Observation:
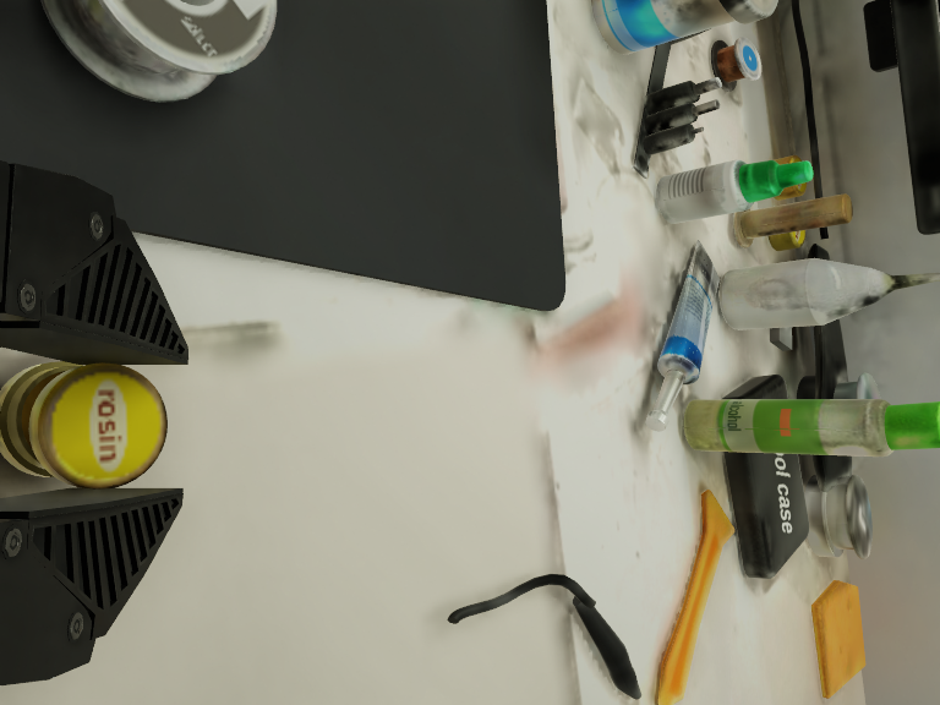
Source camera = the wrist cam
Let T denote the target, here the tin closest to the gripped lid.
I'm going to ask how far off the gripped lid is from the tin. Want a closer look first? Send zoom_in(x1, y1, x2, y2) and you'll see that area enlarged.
zoom_in(0, 310, 210, 520)
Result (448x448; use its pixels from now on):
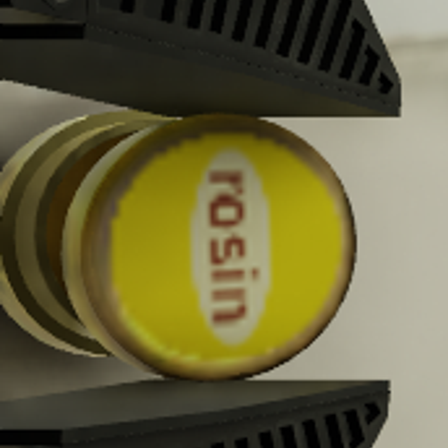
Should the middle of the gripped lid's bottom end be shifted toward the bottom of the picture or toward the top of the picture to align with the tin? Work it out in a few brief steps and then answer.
Leading end at [204, 247], tin at [155, 231]
Gap along the axis ≈ 13.0 mm
Pushed straight on, it lands at [157, 249]
Its miss has a component of 18.5 px toward the bottom of the picture
Scale that way ≈ 8.4 px/mm
Offset = 18.5 / 8.4 = 2.2 mm
Answer: up
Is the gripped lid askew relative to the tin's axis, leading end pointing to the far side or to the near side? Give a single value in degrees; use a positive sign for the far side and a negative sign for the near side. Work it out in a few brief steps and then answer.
If it were straight, the gripped lid would be seen about 23° from end-on
It's seen about 19° from end-on
Its tail end leans 23 - 19 = 4° to the near side, so its leading end points to the far side
Answer: 4
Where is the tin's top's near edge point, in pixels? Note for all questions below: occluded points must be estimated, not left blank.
[33, 238]
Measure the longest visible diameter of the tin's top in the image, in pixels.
233 px
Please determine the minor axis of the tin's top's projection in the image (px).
222 px
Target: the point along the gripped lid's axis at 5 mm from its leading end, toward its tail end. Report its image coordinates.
[219, 246]
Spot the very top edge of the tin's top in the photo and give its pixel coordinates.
[151, 118]
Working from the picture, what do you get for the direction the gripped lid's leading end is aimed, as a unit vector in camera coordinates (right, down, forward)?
[-0.68, 0.07, 0.73]
